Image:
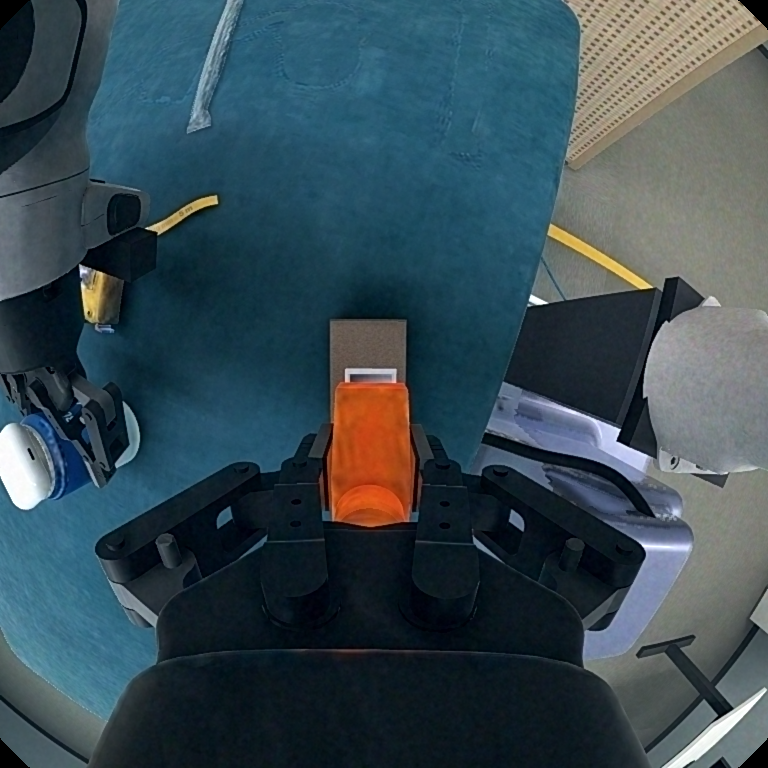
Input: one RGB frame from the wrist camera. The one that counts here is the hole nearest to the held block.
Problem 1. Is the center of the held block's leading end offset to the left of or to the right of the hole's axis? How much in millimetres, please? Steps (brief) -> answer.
Leading end at (371,446), hole at (370,420)
Gap along the axis ≈ 72.7 mm
Pushed straight in, it lands at (371,413)
Its miss has a component of 0.9 px to the right
Scale that way ≈ 1.49 px/mm
Offset = 0.9 / 1.49 = 0.6 mm
=> Right, 0.6 mm
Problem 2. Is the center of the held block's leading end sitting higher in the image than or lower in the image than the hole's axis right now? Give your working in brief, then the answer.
Leading end at (371,446), hole at (370,420)
Gap along the axis ≈ 72.7 mm
Pushed straight in, it lands at (371,413)
Its miss has a component of 6.1 px toward the top of the picture
Scale that way ≈ 1.45 px/mm
Offset = 6.1 / 1.45 = 4.2 mm
=> Higher
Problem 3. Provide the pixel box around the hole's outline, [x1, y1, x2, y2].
[347, 373, 393, 463]
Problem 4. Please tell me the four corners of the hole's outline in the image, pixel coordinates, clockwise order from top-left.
(347,373), (393,374), (392,463), (348,463)
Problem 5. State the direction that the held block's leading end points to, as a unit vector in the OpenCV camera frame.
[-0.03, -0.12, 0.99]
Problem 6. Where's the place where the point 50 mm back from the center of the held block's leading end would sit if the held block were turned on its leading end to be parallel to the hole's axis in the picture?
(371,489)
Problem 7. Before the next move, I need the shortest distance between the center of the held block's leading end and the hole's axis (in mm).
4.2 mm
